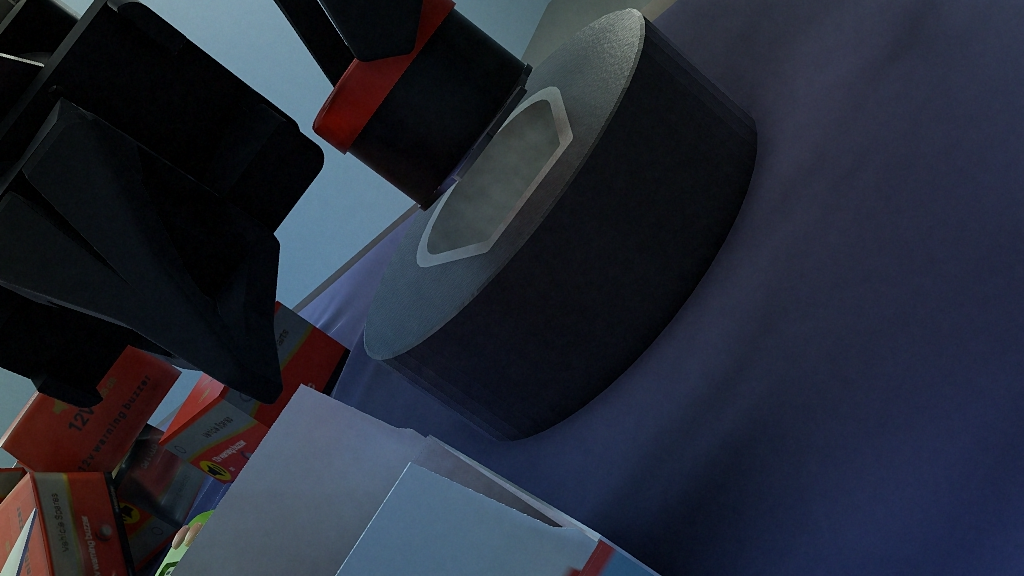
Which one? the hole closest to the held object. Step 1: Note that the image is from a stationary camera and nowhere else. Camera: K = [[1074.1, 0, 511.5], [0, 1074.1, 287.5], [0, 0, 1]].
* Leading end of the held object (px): [480, 138]
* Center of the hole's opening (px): [493, 179]
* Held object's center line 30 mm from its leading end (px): [392, 71]
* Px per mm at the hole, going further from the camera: 0.8
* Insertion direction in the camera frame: [0.76, 0.57, 0.31]
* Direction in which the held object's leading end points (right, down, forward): [0.79, 0.59, 0.18]
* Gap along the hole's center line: 9.8 mm
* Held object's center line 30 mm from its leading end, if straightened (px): [393, 69]
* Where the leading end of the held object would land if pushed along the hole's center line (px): [507, 160]
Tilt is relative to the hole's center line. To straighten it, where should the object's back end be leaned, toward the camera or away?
It should be leaned toward the camera.
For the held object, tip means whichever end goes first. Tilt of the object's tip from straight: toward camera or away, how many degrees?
Toward, 8°
